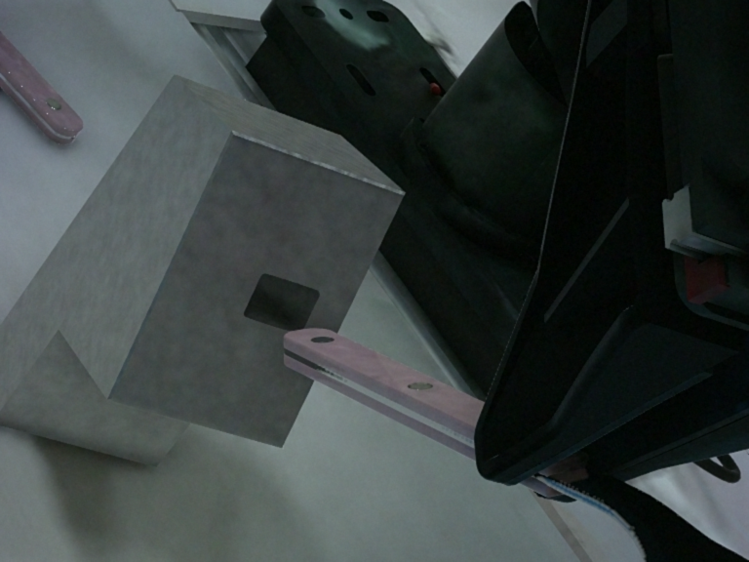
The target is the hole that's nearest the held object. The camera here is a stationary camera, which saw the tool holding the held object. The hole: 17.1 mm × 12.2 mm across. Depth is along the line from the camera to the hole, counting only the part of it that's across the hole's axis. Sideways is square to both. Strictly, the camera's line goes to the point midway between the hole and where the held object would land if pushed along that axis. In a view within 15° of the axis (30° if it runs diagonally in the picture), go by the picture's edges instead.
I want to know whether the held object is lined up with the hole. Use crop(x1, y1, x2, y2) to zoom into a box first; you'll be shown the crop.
crop(150, 180, 440, 470)
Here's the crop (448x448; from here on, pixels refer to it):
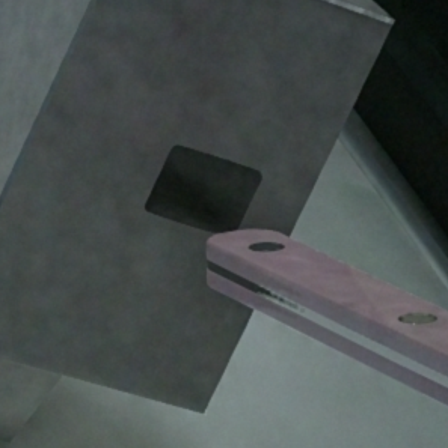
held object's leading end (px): [231, 253]
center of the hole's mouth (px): [203, 191]
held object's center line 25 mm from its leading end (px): [308, 290]
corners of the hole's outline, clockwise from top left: [174, 142], [265, 172], [233, 239], [141, 211]
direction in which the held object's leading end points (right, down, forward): [-0.48, -0.20, 0.85]
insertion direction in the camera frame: [-0.40, -0.39, 0.83]
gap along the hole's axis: 16 mm
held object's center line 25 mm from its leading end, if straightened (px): [294, 323]
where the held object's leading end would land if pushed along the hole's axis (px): [193, 211]

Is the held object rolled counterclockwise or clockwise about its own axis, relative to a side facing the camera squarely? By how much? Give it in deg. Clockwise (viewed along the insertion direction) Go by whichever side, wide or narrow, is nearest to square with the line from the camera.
31° counterclockwise

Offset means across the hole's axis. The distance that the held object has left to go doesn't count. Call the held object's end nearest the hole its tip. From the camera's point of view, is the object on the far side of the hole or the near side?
The far side

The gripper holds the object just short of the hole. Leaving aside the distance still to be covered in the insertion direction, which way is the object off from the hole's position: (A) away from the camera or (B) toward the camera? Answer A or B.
A

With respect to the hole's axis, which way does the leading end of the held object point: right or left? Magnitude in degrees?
11° left

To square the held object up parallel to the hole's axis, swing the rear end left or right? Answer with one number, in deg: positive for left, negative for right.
11

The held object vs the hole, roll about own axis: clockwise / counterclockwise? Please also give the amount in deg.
23° counterclockwise
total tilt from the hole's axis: 12°
